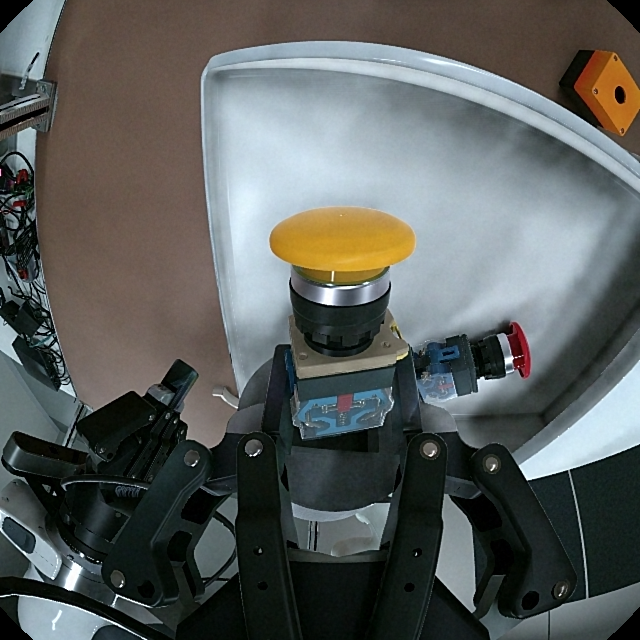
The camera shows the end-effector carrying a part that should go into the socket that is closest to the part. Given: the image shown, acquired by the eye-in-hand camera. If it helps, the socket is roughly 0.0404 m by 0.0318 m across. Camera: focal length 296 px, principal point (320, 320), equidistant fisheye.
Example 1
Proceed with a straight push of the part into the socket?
No. Tilt the part's rear end 10° right and 6° towards the camera, pivoting on its leading end. Roll it 13° clockwise, as seen from its rear end. Then push it straight in.
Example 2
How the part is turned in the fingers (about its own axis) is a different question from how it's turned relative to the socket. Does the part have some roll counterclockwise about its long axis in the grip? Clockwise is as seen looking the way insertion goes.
Yes
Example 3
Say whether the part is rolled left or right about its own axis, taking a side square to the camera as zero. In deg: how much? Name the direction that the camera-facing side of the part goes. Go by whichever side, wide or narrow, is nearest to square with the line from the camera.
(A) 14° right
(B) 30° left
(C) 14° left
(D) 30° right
A
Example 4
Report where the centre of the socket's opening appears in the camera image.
(333, 416)
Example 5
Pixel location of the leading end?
(335, 408)
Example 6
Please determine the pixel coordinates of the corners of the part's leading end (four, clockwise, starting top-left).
(294, 389), (363, 379), (381, 429), (302, 442)
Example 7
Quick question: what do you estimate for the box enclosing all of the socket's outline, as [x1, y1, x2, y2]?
[282, 380, 379, 452]
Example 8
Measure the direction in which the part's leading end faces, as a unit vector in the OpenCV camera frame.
[0.01, 0.81, 0.59]
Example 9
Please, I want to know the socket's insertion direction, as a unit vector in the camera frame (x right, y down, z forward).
[-0.12, 0.69, 0.71]
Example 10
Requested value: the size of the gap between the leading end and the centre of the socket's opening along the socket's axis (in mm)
6 mm
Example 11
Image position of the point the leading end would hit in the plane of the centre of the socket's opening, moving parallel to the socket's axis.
(333, 415)
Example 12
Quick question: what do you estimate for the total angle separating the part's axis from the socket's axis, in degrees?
12°
